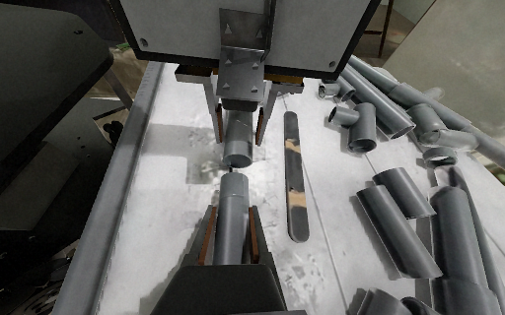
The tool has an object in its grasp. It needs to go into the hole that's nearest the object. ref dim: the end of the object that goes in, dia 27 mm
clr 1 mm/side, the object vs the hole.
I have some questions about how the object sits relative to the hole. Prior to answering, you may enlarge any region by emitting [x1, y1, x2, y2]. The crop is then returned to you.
[150, 120, 320, 290]
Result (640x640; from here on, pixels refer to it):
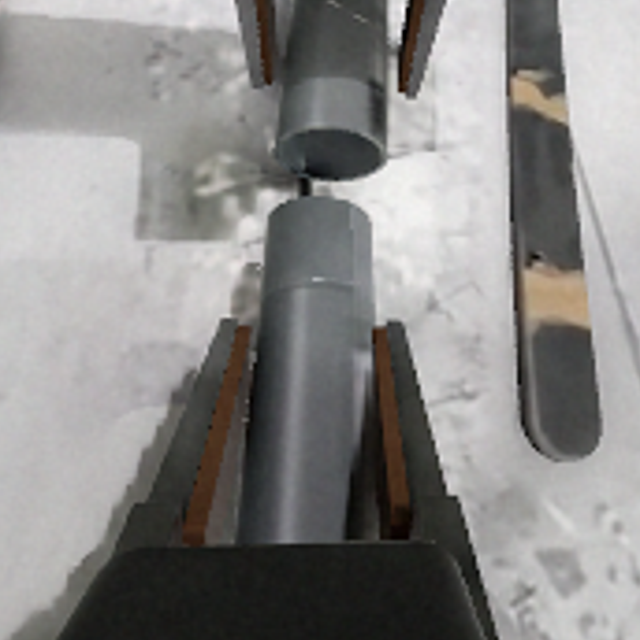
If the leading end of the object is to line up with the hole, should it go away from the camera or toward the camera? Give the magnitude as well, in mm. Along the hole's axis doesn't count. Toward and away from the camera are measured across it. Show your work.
Leading end at [319, 225], hole at [331, 154]
Gap along the axis ≈ 23.8 mm
Pushed straight in, it lands at [325, 145]
Its miss has a component of 8.9 px toward the camera
Scale that way ≈ 1.75 px/mm
Offset = 8.9 / 1.75 = 5.1 mm
So: 5.1 mm away
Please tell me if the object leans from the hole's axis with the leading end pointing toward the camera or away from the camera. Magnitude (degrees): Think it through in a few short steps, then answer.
If it were straight, the object would be seen about 68° from end-on
It's seen about 59° from end-on
Its tail end leans 68 - 59 = 9° toward the camera, so its leading end points away from the camera
So: 9° away
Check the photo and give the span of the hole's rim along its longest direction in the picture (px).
102
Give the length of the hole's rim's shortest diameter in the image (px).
50
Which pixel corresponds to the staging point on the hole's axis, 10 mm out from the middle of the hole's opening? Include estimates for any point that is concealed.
[329, 185]
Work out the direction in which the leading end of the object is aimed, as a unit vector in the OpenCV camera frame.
[-0.03, -0.77, 0.64]
